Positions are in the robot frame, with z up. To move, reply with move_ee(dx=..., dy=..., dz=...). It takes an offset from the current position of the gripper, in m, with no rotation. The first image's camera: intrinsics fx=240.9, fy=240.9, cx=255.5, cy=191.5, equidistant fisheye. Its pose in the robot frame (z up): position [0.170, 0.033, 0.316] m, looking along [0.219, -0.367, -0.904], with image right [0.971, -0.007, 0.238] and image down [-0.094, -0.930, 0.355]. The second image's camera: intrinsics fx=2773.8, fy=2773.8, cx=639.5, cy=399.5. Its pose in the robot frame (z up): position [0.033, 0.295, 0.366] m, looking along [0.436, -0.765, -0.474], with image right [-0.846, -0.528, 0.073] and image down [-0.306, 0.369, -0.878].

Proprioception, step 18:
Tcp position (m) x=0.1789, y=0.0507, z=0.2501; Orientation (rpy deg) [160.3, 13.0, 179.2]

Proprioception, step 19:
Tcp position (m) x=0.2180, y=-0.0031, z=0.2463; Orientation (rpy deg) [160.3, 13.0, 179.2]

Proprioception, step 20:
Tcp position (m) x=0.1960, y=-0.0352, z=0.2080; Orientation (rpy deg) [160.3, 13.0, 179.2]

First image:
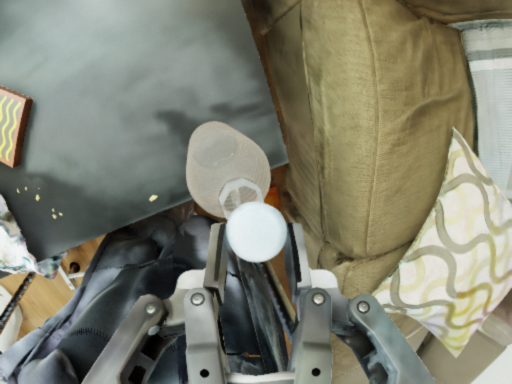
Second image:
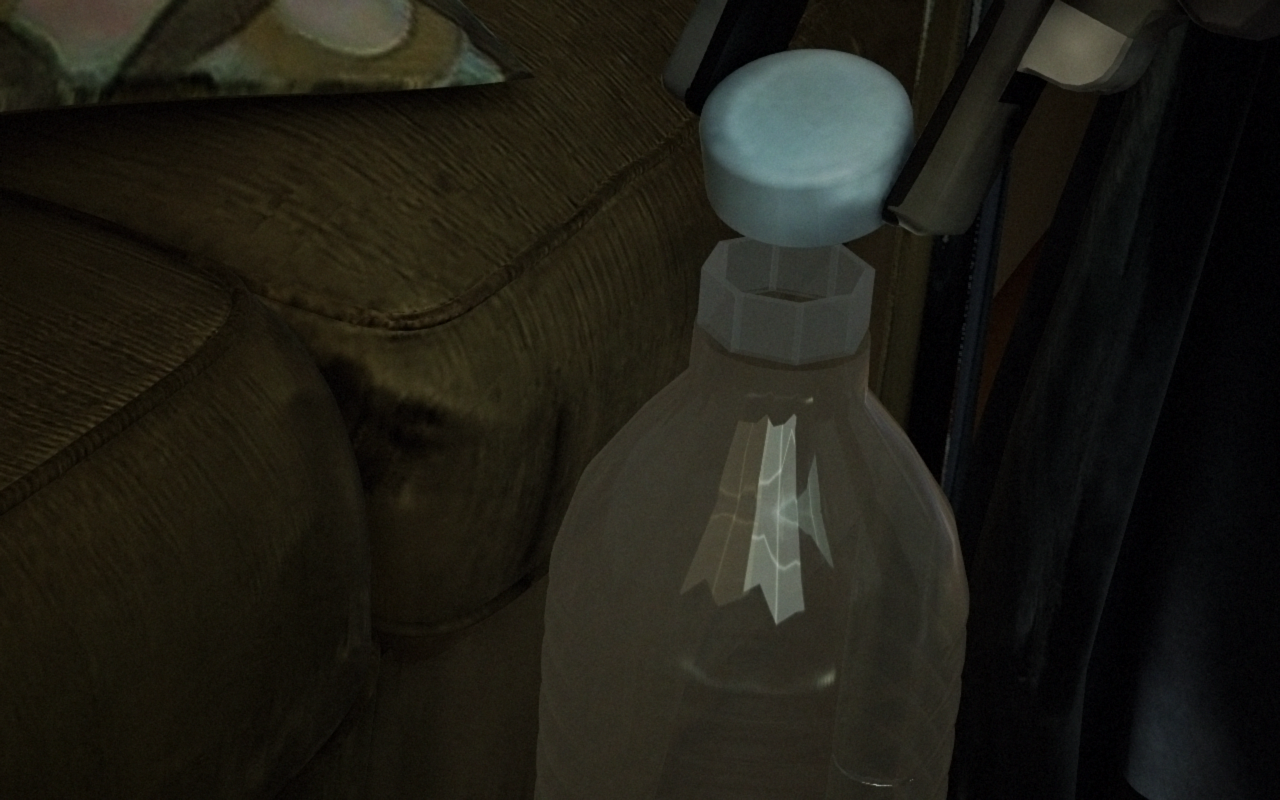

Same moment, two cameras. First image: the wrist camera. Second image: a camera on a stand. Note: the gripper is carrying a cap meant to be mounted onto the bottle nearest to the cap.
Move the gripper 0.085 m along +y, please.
move_ee(dx=0.0000, dy=0.0850, dz=0.0000)

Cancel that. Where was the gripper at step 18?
x=0.1789, y=0.0507, z=0.2501

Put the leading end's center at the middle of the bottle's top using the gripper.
move_ee(dx=-0.0037, dy=0.0112, dz=-0.0086)
